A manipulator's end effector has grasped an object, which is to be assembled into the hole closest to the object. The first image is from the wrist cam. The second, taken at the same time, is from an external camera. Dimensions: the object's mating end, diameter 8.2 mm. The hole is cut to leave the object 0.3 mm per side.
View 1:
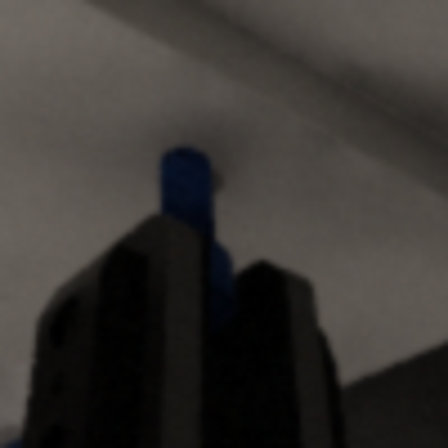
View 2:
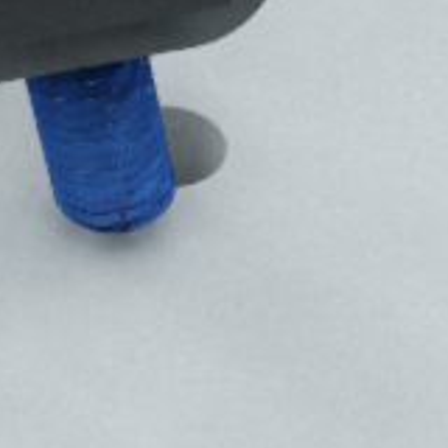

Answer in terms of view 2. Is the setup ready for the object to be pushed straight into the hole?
No. Swing the object's rear end 10 degrees right and 6 degrees to the far side, pivoting on its leading end. Move the object 3 mm right and 7 mm to the far side. Then guide it straight in.
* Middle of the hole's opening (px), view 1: (197, 182)
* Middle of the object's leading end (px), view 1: (185, 163)
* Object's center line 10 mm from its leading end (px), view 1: (187, 209)
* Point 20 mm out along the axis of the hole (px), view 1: (193, 290)
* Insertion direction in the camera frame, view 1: [0.04, -0.76, 0.65]
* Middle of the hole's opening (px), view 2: (161, 144)
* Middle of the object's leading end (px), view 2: (115, 192)
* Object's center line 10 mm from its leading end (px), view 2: (89, 85)
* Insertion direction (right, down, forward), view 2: [0.07, 0.82, 0.57]
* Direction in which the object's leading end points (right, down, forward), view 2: [0.25, 0.75, 0.61]
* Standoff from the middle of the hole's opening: 2 mm
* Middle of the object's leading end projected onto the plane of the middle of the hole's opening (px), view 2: (115, 211)
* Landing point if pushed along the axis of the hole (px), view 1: (185, 154)

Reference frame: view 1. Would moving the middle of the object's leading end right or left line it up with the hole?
Right

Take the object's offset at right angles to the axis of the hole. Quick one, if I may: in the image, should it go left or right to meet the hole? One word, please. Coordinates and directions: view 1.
right
